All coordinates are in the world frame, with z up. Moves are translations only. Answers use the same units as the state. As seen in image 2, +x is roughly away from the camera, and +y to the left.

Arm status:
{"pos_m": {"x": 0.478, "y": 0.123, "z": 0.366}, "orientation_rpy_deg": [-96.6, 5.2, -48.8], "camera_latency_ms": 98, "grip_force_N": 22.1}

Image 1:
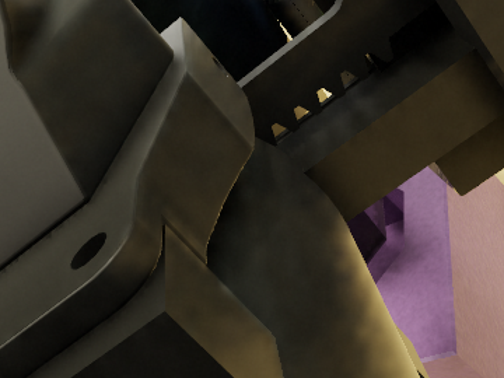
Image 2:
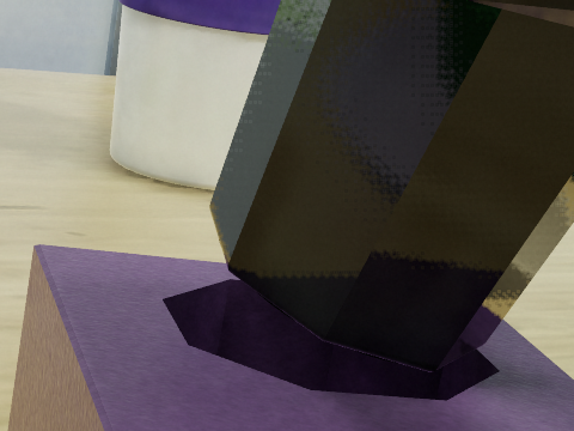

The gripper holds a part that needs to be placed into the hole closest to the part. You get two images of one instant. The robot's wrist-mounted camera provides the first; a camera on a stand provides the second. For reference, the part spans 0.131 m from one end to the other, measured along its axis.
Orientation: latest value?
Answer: [-96.6, 5.2, -48.8]

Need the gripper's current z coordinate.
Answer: 0.366

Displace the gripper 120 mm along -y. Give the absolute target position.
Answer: {"x": 0.478, "y": 0.003, "z": 0.366}

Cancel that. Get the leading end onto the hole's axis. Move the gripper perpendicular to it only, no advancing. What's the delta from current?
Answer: {"x": 0.000, "y": 0.001, "z": 0.000}
